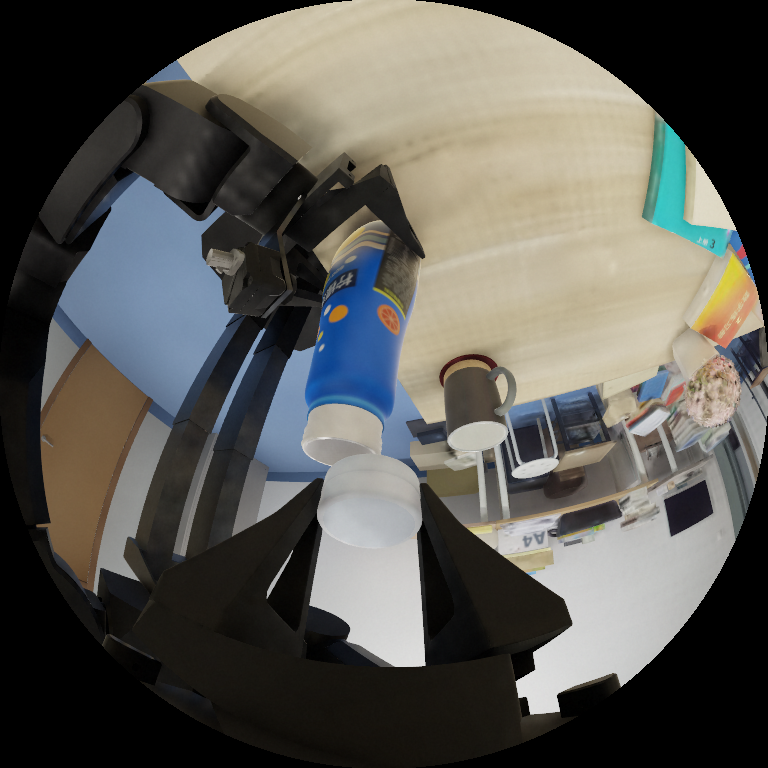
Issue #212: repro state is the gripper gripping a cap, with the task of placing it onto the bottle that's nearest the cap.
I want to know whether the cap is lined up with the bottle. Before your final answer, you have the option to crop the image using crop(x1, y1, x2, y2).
crop(230, 390, 470, 630)
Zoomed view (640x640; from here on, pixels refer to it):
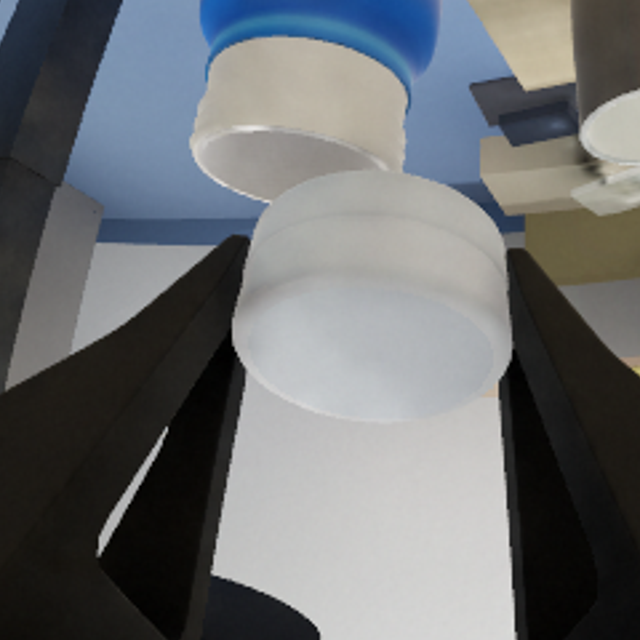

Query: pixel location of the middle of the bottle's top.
(294, 173)

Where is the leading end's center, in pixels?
(378, 260)

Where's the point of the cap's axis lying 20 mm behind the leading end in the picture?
(370, 361)

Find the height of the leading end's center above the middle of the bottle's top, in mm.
11.6 mm

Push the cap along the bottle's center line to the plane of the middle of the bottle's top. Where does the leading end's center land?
(383, 195)

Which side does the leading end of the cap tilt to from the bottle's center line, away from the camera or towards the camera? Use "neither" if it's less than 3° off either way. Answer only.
Away

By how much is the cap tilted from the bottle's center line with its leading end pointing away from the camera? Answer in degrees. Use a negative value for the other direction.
25.2

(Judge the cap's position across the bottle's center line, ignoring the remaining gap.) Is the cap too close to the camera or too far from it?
Too far

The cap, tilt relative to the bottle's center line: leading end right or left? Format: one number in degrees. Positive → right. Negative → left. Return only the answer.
1.3
